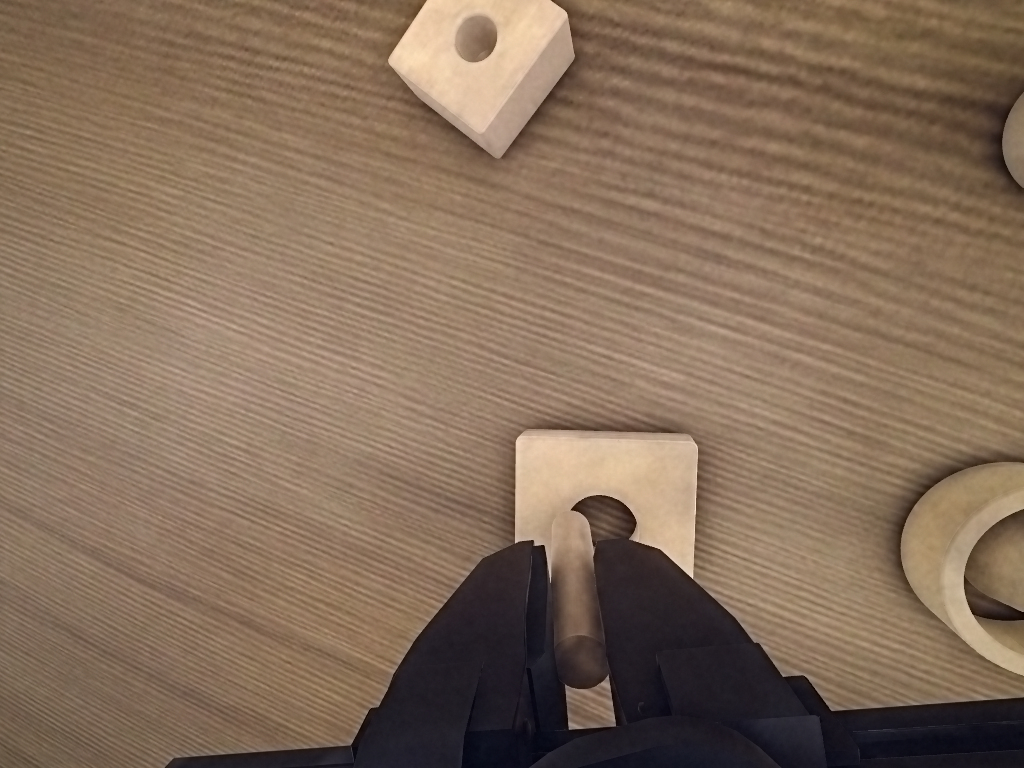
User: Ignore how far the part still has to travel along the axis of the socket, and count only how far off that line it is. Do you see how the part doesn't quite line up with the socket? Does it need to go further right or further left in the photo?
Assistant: It needs to go further right.

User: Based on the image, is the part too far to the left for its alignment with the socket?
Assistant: Yes

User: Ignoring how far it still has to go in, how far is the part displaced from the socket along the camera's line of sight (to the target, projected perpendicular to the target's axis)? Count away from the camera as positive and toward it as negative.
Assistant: -0.8 mm

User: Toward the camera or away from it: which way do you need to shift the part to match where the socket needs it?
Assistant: Away

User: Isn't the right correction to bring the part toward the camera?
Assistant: No

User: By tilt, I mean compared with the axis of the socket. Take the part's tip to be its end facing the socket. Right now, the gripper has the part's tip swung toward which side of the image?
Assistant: Left

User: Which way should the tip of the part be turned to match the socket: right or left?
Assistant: Right
